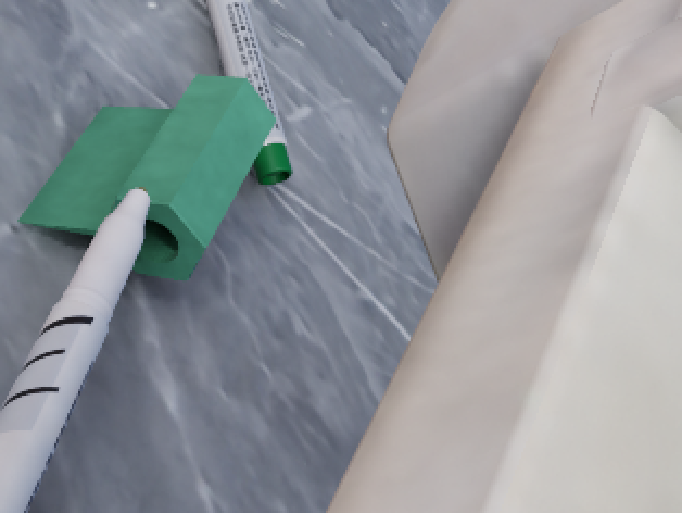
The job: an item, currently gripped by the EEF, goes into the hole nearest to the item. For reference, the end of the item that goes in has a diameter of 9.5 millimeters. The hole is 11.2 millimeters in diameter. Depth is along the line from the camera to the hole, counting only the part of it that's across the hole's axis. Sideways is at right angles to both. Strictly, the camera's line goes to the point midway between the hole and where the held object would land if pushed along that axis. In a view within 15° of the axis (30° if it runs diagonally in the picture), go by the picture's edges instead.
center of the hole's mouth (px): (152, 241)
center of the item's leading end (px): (143, 188)
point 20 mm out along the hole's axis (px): (108, 313)
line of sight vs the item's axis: 47 degrees
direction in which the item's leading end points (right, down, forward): [0.32, -0.77, 0.55]

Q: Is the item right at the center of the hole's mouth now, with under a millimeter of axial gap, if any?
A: yes
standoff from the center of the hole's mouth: 0.4 mm
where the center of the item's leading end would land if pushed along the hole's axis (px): (144, 187)
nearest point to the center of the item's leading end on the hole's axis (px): (151, 242)

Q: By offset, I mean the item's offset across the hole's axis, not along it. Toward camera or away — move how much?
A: 11.6 mm away from the camera.

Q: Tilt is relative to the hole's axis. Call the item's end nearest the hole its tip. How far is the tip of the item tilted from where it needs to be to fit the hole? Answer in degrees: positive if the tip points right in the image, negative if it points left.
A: -5°
